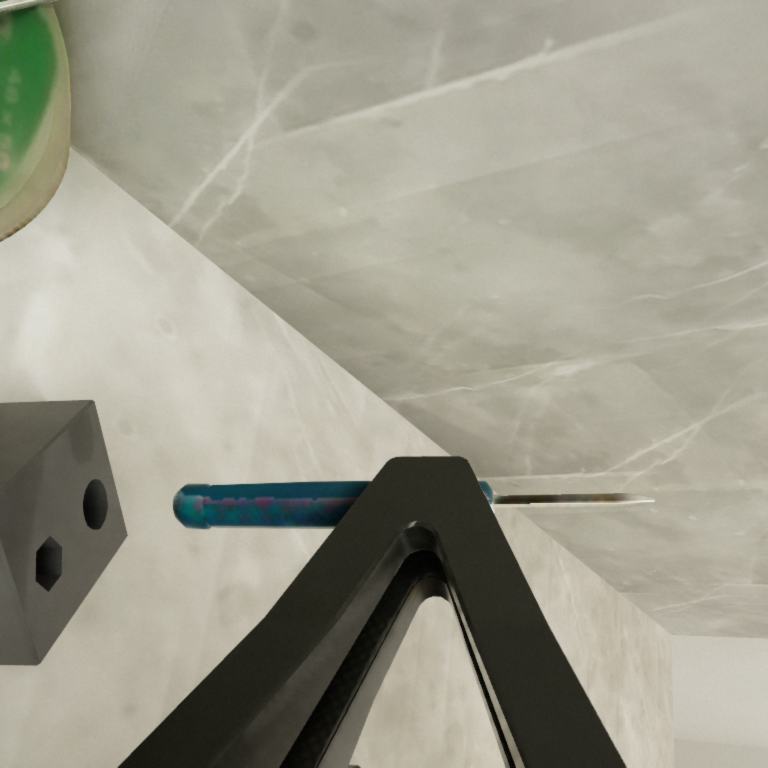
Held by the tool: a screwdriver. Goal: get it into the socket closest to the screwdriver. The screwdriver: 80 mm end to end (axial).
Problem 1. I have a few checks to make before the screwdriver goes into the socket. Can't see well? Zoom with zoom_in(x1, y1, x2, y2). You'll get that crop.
zoom_in(0, 380, 370, 750)
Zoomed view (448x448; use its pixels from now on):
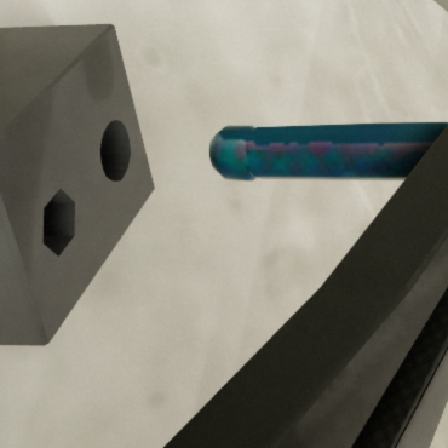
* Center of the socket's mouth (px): (115, 151)
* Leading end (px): (215, 152)
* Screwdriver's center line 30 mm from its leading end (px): (415, 149)
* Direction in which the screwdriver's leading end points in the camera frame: [-0.98, 0.04, 0.20]
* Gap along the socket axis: 15 mm
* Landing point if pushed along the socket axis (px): (115, 154)
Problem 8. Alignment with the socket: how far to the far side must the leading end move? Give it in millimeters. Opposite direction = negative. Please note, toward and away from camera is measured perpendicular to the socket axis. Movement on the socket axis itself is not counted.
0
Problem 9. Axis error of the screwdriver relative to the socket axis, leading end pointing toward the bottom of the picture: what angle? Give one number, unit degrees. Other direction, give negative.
0
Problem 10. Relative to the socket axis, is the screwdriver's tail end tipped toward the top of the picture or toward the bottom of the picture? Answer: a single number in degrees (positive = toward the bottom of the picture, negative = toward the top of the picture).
0
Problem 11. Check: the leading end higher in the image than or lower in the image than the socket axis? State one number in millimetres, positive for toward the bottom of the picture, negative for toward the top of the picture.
0
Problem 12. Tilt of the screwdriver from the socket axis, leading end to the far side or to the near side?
Far side
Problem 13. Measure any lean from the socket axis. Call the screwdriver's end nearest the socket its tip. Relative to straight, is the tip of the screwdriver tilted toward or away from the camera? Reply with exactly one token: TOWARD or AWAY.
AWAY
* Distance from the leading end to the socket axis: 0 mm
